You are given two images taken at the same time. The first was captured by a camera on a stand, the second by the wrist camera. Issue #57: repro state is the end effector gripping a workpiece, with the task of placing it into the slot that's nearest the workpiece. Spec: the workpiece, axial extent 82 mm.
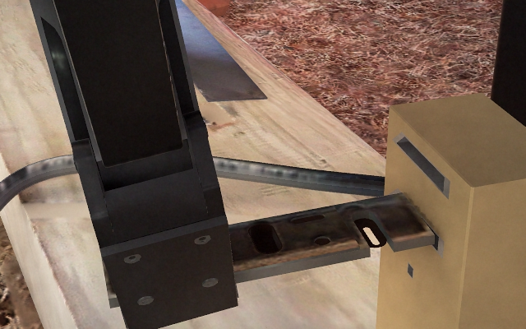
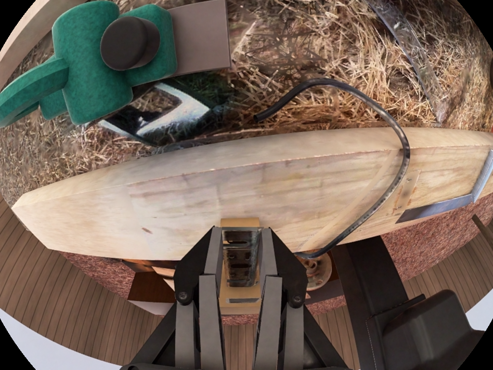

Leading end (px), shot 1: [414, 213]
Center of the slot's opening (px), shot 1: [414, 216]
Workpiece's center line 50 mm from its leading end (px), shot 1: [229, 249]
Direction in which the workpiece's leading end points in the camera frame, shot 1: [0.97, -0.17, 0.18]
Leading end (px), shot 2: [241, 286]
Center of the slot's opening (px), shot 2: [244, 283]
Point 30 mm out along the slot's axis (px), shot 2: [243, 270]
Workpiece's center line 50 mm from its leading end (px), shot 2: [242, 256]
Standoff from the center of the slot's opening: 1.3 mm
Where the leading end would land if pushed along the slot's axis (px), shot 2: [241, 286]
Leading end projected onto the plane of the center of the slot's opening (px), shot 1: [419, 212]

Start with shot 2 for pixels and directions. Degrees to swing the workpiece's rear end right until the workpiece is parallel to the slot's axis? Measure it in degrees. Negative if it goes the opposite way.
-3

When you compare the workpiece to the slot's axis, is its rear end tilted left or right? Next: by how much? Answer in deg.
Right, 3°

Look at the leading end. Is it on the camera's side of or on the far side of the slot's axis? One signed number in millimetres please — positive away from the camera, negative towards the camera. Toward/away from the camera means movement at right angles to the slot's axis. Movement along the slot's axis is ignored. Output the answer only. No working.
-2.6

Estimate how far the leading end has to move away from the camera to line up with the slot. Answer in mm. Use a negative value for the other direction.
2.6

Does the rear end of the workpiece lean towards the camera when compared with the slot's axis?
No
